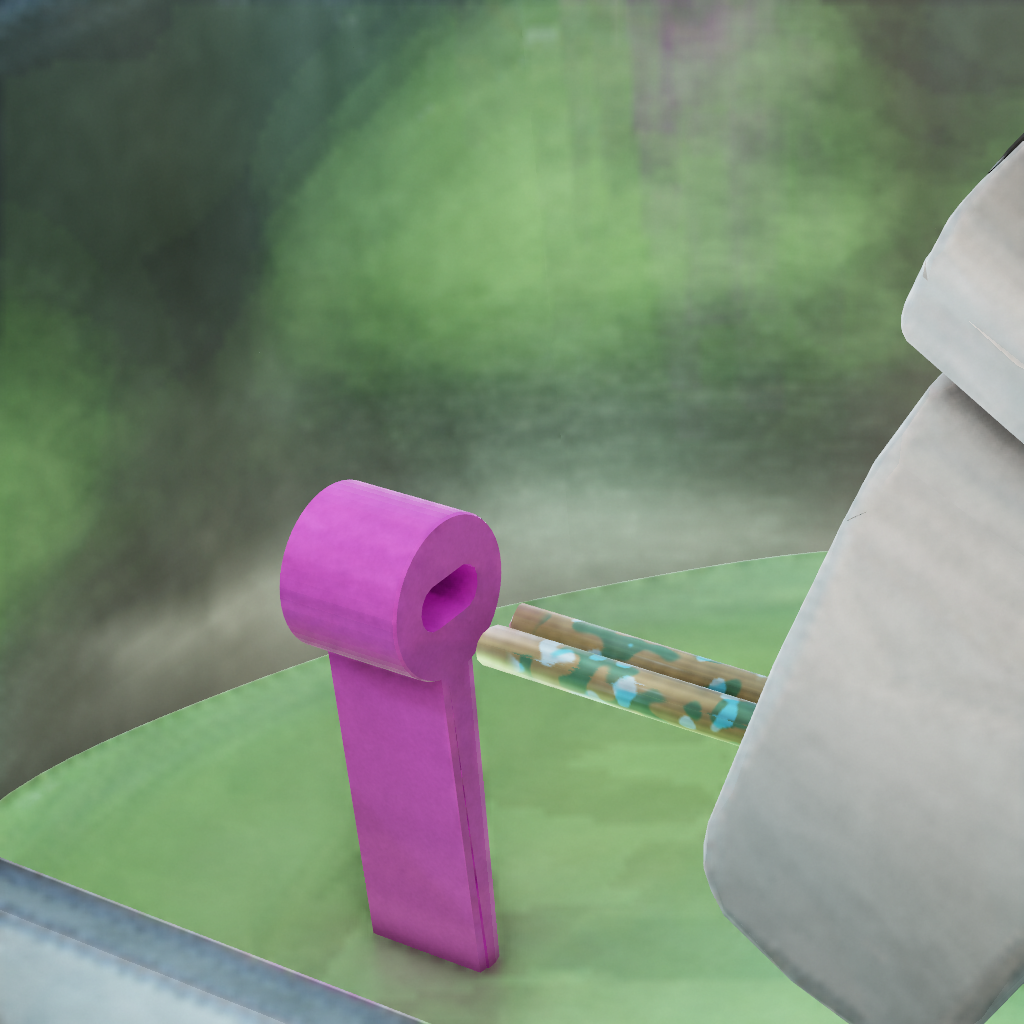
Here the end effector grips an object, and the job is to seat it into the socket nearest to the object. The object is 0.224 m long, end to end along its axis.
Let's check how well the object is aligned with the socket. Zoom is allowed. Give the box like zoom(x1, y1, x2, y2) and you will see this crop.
zoom(340, 290, 910, 860)
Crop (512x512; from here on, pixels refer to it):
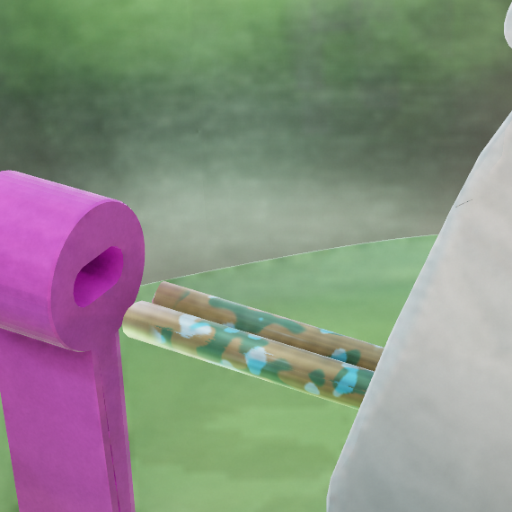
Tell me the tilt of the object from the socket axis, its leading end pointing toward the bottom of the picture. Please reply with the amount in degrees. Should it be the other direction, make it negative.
0
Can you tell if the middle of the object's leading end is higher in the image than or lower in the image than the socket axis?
lower
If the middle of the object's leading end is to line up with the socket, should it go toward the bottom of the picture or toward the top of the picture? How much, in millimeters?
up, 3 mm
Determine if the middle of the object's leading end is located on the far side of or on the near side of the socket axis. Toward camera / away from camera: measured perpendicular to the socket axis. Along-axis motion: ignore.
near side
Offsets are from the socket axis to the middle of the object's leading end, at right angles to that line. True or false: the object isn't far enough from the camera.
True
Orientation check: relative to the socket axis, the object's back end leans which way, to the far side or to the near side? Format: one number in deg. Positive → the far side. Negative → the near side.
0
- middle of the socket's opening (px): [98, 276]
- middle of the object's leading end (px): [142, 307]
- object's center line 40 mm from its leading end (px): [331, 366]
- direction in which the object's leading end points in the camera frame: [-0.80, -0.23, 0.56]
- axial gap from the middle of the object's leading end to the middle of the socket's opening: 15 mm
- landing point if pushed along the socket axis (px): [76, 287]
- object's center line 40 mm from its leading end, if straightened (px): [332, 365]
